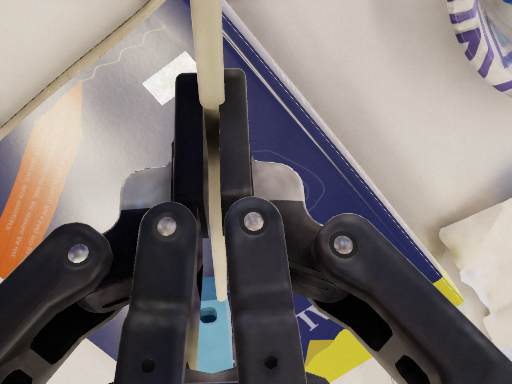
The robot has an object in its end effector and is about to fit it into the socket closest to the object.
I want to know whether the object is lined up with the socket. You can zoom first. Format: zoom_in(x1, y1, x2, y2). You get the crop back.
zoom_in(180, 250, 280, 350)
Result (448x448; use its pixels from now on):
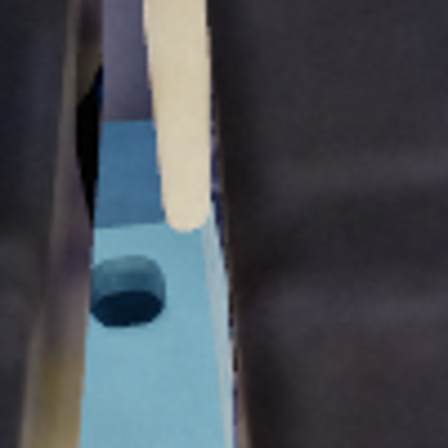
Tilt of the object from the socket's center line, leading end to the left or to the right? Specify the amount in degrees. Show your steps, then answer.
Leading end at x=187, y=216
30 mm back along its center line: x=180, y=103
If it were straight, that would be at x=188, y=111
The difference has a component of 7.6 px to the left
At about 11.27 px/mm, that's 7.6 / 11.27 = 0.7 mm
Its rear end leans asin(0.7 / 30) = 1° that way, so its leading end points to the right
Answer: right, 1°
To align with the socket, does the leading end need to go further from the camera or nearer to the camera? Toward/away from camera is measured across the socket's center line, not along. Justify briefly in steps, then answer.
Leading end at x=187, y=216, socket at x=126, y=291
Gap along the axis ≈ 31.5 mm
Pushed straight in, it lands at x=186, y=307
Its miss has a component of 17.9 px nearer to the camera
Scale that way ≈ 9.02 px/mm
Offset = 17.9 / 9.02 = 2.0 mm
Answer: further
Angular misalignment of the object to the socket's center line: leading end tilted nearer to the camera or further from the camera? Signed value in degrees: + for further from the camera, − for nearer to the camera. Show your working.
If it were straight, the object would be seen about 18° from end-on
It's seen about 19° from end-on
Its rear end leans 19 - 18 = 1° further from the camera, so its leading end points nearer to the camera
Answer: -1
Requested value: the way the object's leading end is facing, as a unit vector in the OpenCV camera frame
[-0.03, 0.49, 0.87]
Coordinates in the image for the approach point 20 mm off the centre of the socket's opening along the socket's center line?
x=123, y=235
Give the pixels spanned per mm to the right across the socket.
9.2
